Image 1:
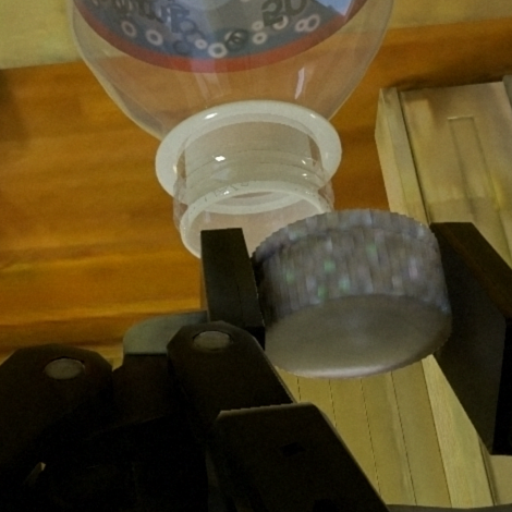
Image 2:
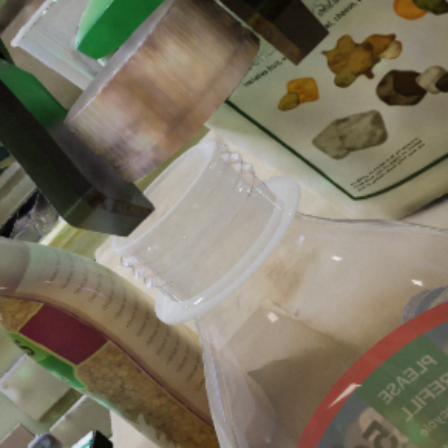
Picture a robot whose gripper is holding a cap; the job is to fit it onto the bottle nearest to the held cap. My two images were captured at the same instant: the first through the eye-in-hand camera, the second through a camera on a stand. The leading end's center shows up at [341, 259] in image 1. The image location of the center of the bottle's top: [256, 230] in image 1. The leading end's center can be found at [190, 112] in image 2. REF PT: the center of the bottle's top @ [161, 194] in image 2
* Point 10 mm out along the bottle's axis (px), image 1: [262, 283]
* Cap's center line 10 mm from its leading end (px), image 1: [350, 314]
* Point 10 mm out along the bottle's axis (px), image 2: [117, 156]
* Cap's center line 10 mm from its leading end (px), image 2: [144, 71]
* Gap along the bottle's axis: 0.006 m
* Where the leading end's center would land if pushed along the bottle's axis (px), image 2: [219, 136]
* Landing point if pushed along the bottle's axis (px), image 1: [336, 226]
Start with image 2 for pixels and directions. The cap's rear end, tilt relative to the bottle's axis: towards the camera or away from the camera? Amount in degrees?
0 degrees
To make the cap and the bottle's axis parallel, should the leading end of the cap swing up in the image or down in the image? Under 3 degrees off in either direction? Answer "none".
none
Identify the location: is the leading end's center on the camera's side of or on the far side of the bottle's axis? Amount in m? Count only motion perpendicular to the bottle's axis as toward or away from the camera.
Camera's side, 0.002 m
